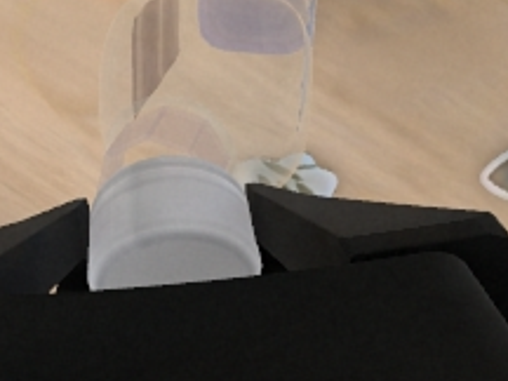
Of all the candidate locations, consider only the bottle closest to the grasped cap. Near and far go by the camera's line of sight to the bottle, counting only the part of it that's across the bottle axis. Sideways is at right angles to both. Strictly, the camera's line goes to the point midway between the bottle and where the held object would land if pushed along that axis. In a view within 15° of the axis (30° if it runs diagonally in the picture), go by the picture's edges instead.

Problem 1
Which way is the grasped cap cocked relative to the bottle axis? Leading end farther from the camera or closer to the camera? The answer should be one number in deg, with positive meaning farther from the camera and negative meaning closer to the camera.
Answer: -8

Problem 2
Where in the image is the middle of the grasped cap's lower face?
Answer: (169, 208)

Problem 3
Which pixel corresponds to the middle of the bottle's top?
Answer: (155, 192)

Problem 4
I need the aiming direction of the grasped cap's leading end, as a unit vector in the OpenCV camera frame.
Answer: [-0.08, -0.54, 0.84]

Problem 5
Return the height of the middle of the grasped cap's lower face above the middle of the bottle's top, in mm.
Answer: 6.0

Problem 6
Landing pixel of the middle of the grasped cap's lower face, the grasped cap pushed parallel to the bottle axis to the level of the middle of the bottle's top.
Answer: (175, 195)

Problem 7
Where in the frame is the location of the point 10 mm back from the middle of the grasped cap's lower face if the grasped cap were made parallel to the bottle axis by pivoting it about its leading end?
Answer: (157, 232)

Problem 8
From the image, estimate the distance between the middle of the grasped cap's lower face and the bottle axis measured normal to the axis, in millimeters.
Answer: 4.4
